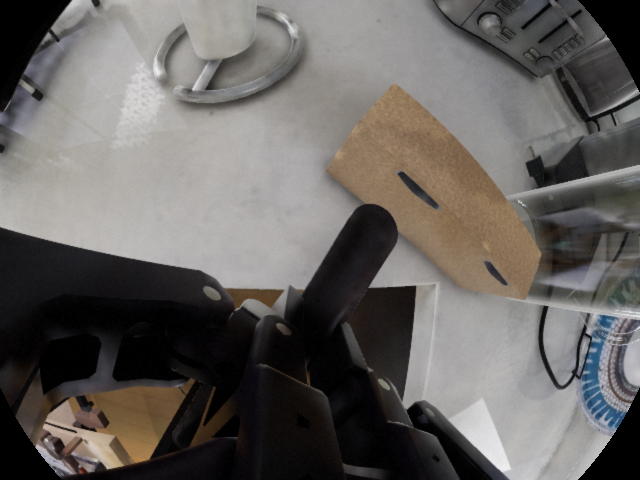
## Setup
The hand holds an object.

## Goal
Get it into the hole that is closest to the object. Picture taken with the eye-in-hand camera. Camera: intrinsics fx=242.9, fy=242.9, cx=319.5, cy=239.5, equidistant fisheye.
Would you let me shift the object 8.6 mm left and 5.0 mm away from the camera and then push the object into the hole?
No. That move goes the wrong way. Swing the object's back end 3° left and 6° away from the camera, pivoting on its leading end. Shift the object 8.6 mm right and 5.0 mm away from the camera. Then slide it straight in.
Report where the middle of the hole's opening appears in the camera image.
[418, 191]
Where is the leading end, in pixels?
[385, 210]
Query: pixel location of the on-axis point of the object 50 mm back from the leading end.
[327, 303]
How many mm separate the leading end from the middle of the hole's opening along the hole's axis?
21.3 mm
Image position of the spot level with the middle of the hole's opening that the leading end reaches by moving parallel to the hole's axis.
[406, 177]
